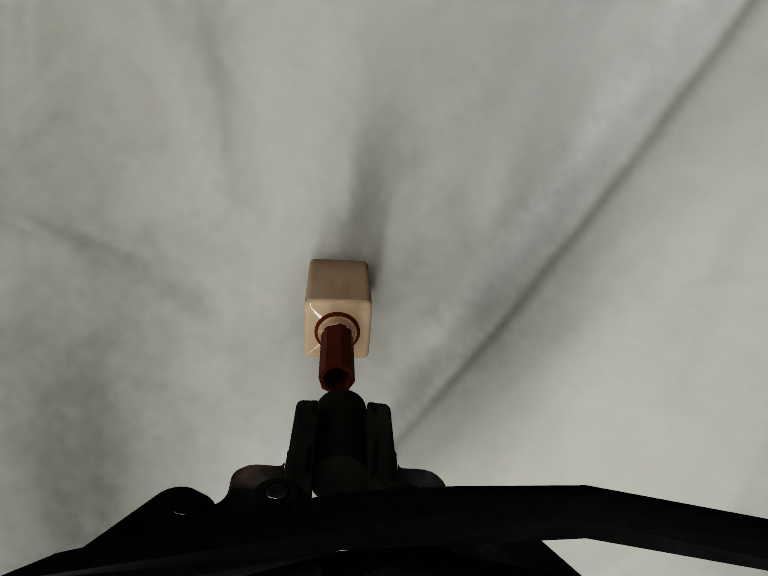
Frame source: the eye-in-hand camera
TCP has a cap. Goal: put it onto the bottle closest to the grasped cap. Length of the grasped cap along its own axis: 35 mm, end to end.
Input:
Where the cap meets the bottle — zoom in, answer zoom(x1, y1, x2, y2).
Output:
zoom(220, 340, 420, 540)
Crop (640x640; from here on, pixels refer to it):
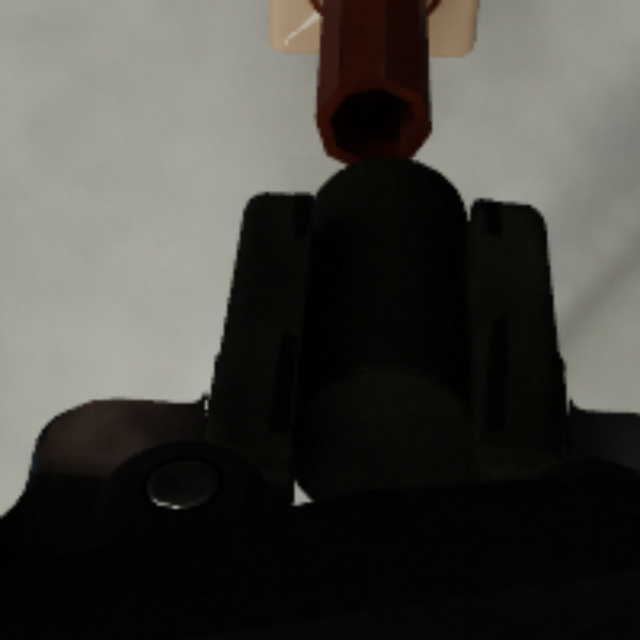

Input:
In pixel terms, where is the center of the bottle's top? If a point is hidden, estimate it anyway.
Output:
(373, 125)

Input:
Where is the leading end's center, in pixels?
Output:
(387, 226)

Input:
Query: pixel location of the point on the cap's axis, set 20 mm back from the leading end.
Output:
(385, 344)

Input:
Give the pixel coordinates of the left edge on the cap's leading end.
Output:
(306, 226)

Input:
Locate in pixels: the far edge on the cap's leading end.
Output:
(386, 294)

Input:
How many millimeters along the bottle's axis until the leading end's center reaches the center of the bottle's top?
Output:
11.4 mm

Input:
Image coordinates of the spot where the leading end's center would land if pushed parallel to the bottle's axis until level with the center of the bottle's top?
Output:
(387, 160)

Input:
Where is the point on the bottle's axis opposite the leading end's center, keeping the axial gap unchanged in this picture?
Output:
(372, 190)

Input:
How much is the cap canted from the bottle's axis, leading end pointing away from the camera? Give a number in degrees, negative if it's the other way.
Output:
6

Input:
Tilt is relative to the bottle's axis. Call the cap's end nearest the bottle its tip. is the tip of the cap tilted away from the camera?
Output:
yes

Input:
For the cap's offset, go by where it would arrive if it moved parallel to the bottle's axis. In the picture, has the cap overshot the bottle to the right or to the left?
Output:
It has overshot to the right.

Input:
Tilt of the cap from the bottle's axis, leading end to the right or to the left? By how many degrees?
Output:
0 deg

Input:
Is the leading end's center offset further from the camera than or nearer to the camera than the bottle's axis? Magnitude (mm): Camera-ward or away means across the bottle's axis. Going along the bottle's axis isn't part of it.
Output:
4.6 mm further

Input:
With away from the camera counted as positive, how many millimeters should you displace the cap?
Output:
-4.6 mm
